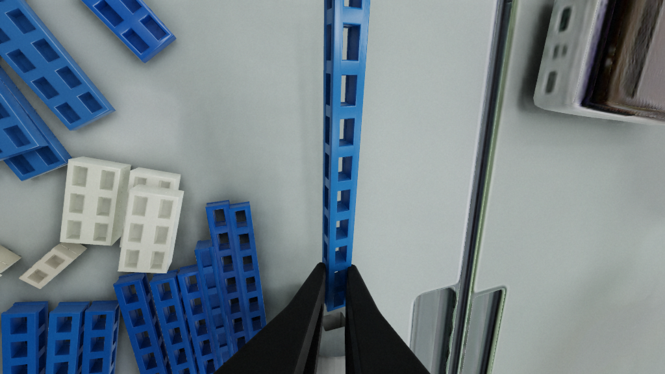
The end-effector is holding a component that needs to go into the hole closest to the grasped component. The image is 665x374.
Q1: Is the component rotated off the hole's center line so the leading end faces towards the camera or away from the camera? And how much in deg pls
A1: Away, 13 deg

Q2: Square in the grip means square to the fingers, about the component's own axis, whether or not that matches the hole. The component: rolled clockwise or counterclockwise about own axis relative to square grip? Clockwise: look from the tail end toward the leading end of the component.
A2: Counterclockwise

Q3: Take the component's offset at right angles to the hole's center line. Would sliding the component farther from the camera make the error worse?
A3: No

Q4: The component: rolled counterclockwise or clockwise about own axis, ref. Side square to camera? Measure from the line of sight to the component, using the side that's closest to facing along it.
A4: Counterclockwise
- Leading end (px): (335, 301)
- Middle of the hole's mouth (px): (333, 321)
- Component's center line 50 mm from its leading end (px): (338, 201)
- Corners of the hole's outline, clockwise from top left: (319, 316), (341, 311), (349, 325), (325, 331)
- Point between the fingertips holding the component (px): (336, 274)
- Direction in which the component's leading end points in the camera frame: [-0.02, 0.90, 0.44]
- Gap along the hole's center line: 12 mm
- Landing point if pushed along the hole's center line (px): (334, 325)
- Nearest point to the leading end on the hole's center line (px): (334, 297)
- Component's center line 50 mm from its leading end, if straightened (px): (337, 190)
